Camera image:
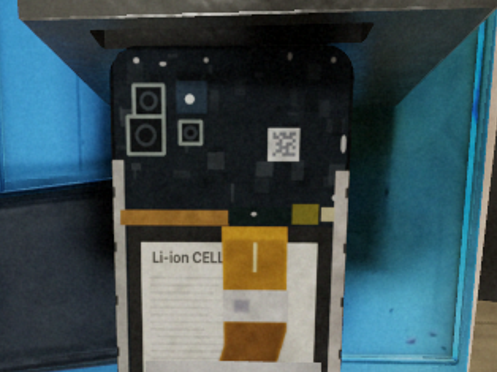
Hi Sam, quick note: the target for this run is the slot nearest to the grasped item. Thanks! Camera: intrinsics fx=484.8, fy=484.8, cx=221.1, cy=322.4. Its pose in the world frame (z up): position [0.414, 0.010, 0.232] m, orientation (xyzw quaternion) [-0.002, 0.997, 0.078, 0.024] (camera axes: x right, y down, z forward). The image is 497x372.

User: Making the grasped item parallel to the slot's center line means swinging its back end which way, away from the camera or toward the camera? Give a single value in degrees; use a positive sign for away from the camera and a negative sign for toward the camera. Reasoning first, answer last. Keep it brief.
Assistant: If it were straight, the grasped item would be seen about 70° from end-on
It's seen about 69° from end-on
Its back end leans 70 - 69 = 1° toward the camera, so its leading end points away from the camera
So: 1

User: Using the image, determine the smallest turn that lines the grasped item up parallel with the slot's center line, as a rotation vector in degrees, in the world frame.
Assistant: [0, 0, 0]

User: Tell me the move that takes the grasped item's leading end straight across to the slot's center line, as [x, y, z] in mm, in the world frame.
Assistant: [0.2, 0.0, 6.6]

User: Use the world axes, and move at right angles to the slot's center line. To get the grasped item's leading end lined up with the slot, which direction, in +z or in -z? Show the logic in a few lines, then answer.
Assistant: Move right ≈ -0.4 mm, along [-1.00, 0.00, -0.03]
Move away from the camera ≈ -6.6 mm, along [0.03, 0.00, -1.00]
z: -0.4 × -0.03 + -6.6 × -1.0 = 6.6 mm
So: +z

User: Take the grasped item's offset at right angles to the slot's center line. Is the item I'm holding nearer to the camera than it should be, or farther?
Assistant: It's farther than it should be.

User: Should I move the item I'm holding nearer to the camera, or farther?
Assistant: I should move it nearer.

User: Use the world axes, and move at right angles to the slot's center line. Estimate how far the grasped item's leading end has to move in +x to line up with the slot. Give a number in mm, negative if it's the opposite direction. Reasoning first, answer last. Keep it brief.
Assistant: Move right ≈ -0.4 mm, along [-1.00, 0.00, -0.03]
Move away from the camera ≈ -6.6 mm, along [0.03, 0.00, -1.00]
x: -0.4 × -1.0 + -6.6 × 0.03 = 0.2 mm
So: 0.2
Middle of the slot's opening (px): (230, 36)
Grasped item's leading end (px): (231, 49)
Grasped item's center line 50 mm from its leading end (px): (229, 216)
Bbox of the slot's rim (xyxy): [88, 22, 374, 48]
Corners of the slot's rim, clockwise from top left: (88, 29), (374, 22), (363, 42), (102, 48)
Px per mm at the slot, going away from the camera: 1.5
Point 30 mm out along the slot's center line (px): (229, 144)
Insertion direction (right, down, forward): [0.00, -0.99, -0.16]
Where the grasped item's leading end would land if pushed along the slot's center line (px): (231, 45)
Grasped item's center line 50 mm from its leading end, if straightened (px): (230, 216)
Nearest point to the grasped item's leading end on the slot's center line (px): (230, 40)
